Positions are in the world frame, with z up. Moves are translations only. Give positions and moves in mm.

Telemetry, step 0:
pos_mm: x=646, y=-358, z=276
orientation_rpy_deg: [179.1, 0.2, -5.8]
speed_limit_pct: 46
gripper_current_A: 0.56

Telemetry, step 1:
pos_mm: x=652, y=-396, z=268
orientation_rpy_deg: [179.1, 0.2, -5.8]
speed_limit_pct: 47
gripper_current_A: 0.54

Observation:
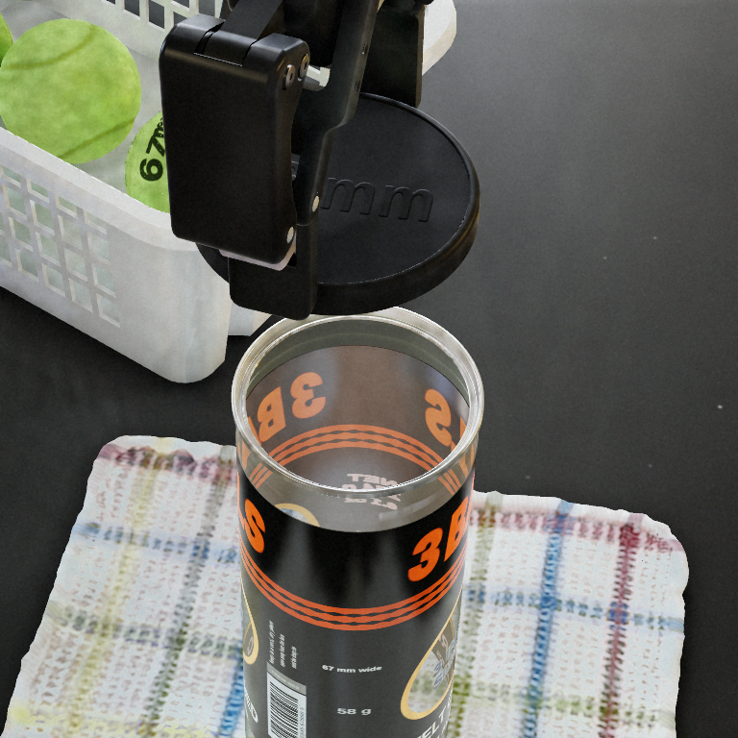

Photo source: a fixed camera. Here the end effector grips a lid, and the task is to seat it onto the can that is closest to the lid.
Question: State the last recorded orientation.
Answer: [179.1, 0.2, -5.8]

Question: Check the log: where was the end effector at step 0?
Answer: x=646, y=-358, z=276
